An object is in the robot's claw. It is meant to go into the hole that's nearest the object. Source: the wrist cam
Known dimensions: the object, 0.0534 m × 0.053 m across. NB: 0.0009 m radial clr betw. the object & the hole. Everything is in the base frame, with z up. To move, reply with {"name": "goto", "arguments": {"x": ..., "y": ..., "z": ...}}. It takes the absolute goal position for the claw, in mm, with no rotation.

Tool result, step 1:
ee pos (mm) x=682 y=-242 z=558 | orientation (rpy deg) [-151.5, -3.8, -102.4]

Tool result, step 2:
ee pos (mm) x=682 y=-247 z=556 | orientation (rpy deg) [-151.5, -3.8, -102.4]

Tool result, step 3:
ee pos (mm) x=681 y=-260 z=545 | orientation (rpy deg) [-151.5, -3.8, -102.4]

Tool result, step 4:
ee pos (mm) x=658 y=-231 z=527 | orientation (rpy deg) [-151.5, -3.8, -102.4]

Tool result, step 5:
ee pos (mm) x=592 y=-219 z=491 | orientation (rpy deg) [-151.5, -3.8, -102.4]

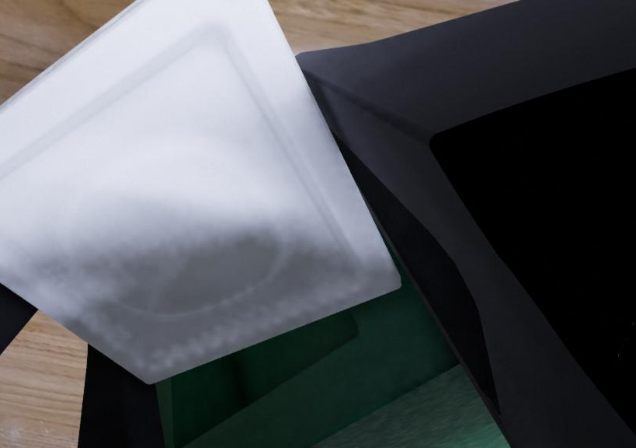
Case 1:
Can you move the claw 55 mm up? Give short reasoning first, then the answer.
Now at x=592 y=-219 z=491
Move by x=0 y=0 z=55
x: 592 + 0 = 592
y: -219 + 0 = -219
z: 491 + 55 = 546
Final answer: {"name": "goto", "arguments": {"x": 592, "y": -219, "z": 546}}
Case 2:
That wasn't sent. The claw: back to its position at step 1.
{"name": "goto", "arguments": {"x": 682, "y": -242, "z": 558}}
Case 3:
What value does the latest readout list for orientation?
[-151.5, -3.8, -102.4]
